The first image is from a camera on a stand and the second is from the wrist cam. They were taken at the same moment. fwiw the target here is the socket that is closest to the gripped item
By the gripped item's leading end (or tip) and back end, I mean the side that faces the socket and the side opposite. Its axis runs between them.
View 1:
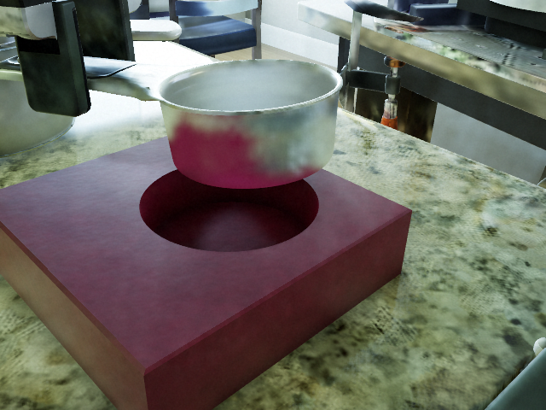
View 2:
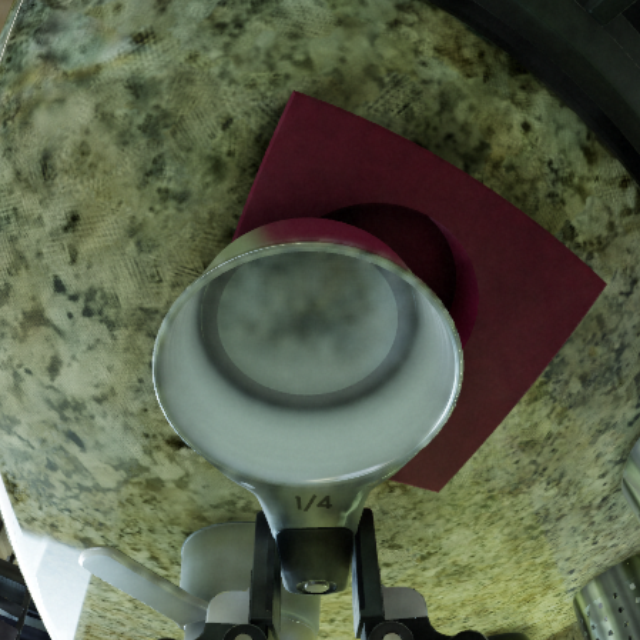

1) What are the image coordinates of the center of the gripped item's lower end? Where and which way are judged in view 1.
x=253, y=156
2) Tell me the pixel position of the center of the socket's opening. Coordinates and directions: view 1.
x=230, y=199
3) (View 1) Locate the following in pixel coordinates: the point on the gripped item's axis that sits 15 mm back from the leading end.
x=250, y=113
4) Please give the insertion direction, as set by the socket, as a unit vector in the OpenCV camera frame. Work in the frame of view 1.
[-0.03, 0.86, 0.51]
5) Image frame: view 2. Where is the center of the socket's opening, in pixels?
x=374, y=312
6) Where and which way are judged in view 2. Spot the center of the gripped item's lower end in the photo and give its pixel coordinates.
x=307, y=325
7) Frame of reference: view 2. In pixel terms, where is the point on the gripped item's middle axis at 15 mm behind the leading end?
x=307, y=362
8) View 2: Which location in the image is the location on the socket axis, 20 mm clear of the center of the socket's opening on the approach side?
x=389, y=350
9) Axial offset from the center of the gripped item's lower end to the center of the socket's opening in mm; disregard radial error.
8.0 mm
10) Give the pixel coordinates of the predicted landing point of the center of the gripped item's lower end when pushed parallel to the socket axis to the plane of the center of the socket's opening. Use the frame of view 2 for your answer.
x=306, y=311
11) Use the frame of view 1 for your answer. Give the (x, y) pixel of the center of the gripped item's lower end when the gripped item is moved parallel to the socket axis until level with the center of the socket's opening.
x=253, y=176
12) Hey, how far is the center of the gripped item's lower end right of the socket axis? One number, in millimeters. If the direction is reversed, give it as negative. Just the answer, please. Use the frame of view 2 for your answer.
-17.0
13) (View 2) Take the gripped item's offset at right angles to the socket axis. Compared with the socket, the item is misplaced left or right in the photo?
Left
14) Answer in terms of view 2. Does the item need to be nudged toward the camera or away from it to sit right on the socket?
Away from it
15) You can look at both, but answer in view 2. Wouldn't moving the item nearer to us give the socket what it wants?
No
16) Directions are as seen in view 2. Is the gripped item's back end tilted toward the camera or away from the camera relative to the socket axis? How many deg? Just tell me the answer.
4° away
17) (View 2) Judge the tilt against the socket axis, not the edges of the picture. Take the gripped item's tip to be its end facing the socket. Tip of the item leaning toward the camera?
Yes
